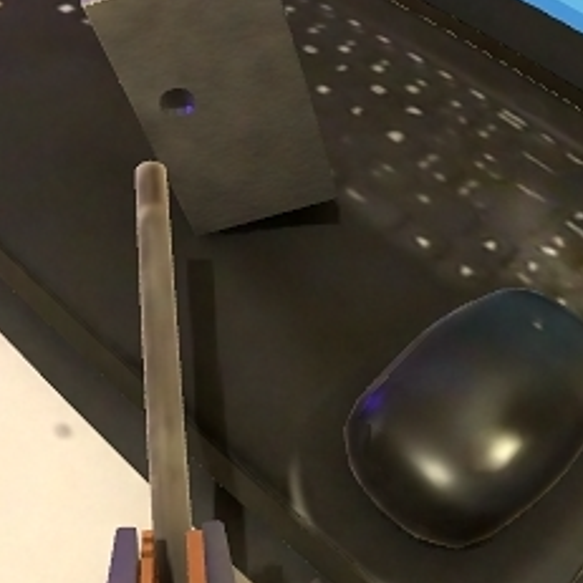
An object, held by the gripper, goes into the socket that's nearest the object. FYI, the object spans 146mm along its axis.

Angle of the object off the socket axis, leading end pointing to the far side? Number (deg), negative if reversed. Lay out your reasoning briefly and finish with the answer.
If it were straight, the object would be seen about 43° from end-on
It's seen about 49° from end-on
Its rear end leans 49 - 43 = 6° to the far side, so its leading end points to the near side
Answer: -6
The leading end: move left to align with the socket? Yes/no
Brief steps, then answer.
Leading end at (150, 171), socket at (177, 102)
Gap along the axis ≈ 31.0 mm
Pushed straight in, it lands at (146, 97)
Its miss has a component of 30.6 px left
Scale that way ≈ 3.49 px/mm
Offset = 30.6 / 3.49 = 8.8 mm
Answer: No
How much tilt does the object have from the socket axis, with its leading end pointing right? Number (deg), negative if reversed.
1
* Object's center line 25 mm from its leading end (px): (155, 249)
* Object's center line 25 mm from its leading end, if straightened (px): (155, 242)
